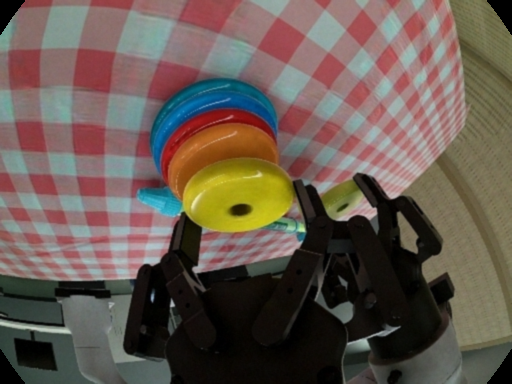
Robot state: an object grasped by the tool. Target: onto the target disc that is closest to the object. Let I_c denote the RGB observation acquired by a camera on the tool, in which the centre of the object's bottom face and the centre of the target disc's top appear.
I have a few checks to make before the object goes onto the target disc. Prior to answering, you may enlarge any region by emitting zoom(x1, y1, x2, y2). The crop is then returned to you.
zoom(110, 70, 330, 290)
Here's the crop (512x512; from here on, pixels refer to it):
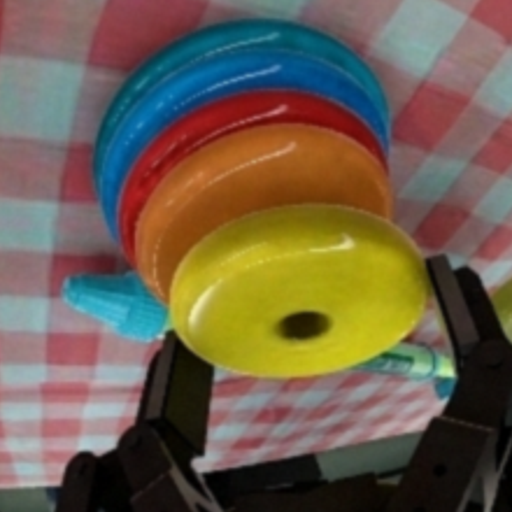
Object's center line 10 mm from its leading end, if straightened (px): (309, 314)
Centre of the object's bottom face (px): (298, 287)
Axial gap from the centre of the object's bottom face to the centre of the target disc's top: 16.6 mm
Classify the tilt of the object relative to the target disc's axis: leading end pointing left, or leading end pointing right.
Right
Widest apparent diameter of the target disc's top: 256 px
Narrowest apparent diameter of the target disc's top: 163 px
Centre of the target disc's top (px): (273, 254)
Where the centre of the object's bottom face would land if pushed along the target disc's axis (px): (283, 247)
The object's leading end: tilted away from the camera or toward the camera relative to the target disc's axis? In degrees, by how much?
2.3 degrees away
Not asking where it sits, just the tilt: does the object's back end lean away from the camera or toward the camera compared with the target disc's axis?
Toward
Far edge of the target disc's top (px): (297, 315)
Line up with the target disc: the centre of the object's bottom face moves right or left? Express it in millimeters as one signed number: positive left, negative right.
3.7
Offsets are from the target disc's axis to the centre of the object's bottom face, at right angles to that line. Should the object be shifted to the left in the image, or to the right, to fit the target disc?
It should be shifted to the left.
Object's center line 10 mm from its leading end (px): (302, 315)
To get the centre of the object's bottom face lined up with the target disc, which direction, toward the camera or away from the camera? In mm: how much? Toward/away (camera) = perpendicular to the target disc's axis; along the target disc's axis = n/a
1.8 mm away
